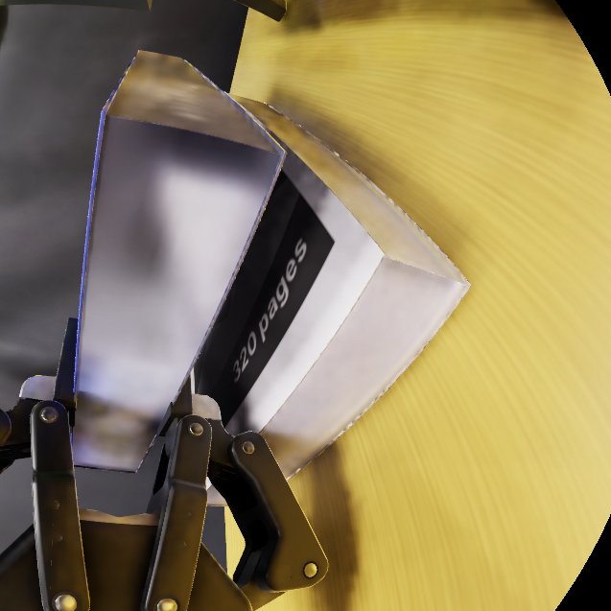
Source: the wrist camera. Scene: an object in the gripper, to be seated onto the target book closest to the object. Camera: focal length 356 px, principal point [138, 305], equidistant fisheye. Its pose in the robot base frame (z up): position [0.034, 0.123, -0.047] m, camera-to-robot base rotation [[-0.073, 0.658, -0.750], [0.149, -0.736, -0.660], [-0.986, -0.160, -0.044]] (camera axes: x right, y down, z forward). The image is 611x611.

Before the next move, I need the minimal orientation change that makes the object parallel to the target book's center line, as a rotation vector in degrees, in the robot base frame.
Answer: [1, -3, 0]
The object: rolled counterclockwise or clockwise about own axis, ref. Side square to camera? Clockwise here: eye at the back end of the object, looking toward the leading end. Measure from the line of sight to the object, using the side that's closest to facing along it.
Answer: clockwise
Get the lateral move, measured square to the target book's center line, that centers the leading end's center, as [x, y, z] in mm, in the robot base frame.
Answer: [-2.1, -18.6, 0.0]
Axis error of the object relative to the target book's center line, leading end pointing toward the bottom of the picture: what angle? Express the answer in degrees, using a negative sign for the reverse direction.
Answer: 0
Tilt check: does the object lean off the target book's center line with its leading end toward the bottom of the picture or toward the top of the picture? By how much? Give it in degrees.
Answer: 0°
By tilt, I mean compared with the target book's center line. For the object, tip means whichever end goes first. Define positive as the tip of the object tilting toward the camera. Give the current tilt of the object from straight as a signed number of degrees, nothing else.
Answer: -3
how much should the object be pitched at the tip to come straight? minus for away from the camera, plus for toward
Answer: +3°
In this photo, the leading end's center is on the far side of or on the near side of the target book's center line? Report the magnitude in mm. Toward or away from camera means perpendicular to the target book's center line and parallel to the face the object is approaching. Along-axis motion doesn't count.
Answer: Hard to tell from this view: probably between 19.0 mm to the near side and 7.0 mm to the near side. I'd look again from closer, or from another side.
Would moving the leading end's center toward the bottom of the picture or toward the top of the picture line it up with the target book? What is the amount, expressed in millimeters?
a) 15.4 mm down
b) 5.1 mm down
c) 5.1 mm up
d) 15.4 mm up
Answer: a
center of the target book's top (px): [220, 247]
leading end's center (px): [167, 212]
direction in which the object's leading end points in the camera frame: [0.98, 0.14, 0.10]
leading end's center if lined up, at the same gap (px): [161, 236]
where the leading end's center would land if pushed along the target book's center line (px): [228, 224]
